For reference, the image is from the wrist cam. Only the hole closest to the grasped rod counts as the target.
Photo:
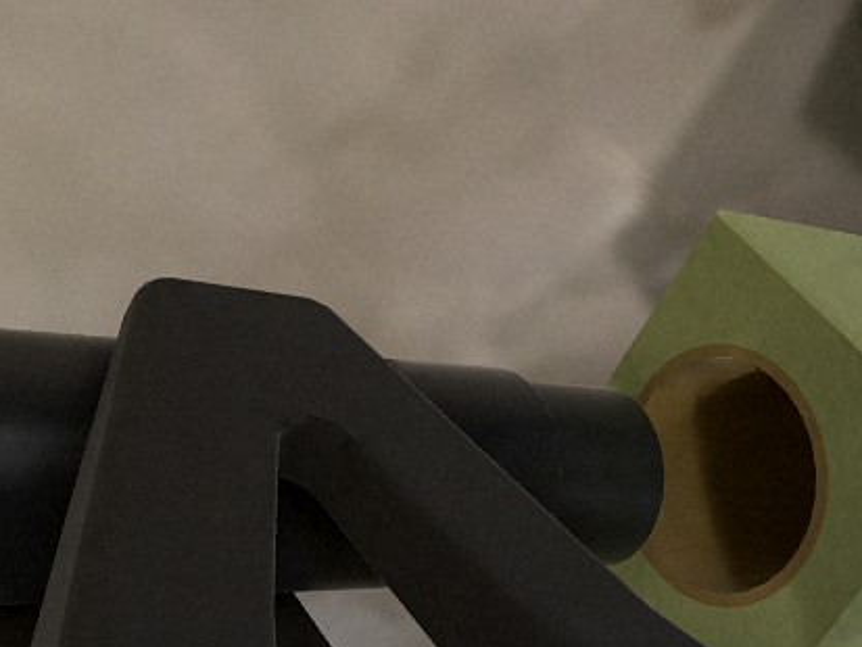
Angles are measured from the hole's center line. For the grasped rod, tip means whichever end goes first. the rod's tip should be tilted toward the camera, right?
no
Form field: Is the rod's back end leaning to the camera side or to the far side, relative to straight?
The back end leans 4.4° to the far side.
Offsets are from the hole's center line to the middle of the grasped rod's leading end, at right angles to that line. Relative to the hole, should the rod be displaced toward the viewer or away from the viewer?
Toward the viewer
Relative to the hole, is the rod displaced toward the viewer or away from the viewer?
Away from the viewer
